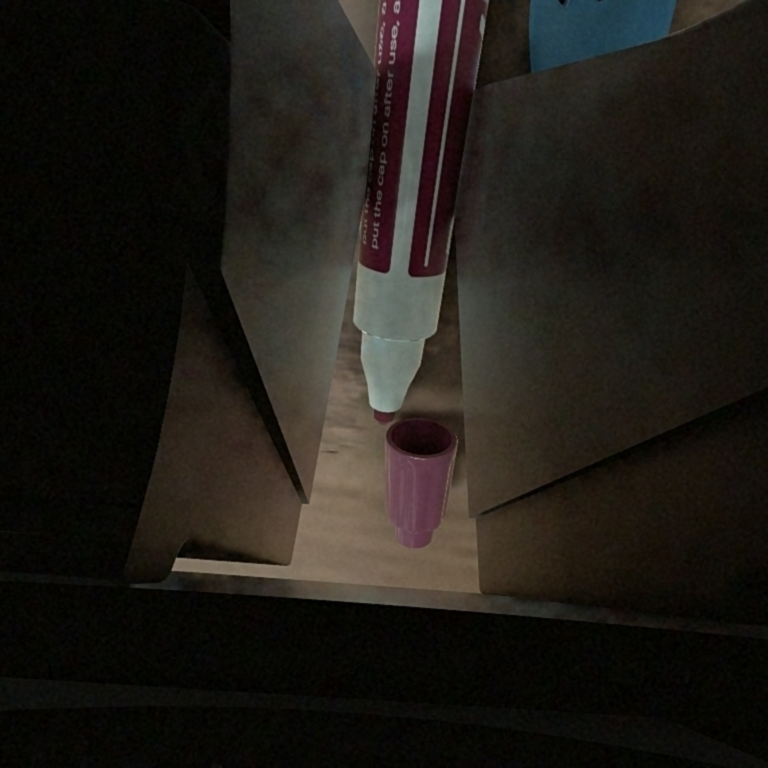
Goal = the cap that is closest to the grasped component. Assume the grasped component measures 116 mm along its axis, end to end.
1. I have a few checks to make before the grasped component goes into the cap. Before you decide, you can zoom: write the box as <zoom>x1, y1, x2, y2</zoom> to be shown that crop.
<zoom>230, 240, 500, 510</zoom>
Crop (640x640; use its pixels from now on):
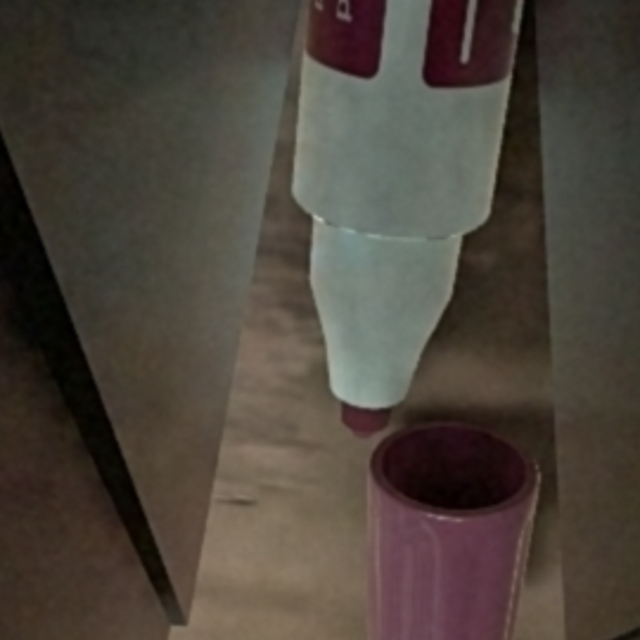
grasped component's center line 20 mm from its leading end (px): [385, 243]
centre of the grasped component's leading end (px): [363, 432]
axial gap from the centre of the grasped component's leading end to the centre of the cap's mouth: 3.5 mm
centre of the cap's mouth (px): [453, 466]
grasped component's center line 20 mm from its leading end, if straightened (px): [370, 242]
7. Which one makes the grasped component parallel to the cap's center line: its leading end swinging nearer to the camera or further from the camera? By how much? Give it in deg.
0°
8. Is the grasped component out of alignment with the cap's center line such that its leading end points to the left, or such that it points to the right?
left
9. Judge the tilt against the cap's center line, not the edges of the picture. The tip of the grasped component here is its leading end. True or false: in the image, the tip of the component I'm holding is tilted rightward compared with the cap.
False
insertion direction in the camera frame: [-0.03, 0.88, 0.48]
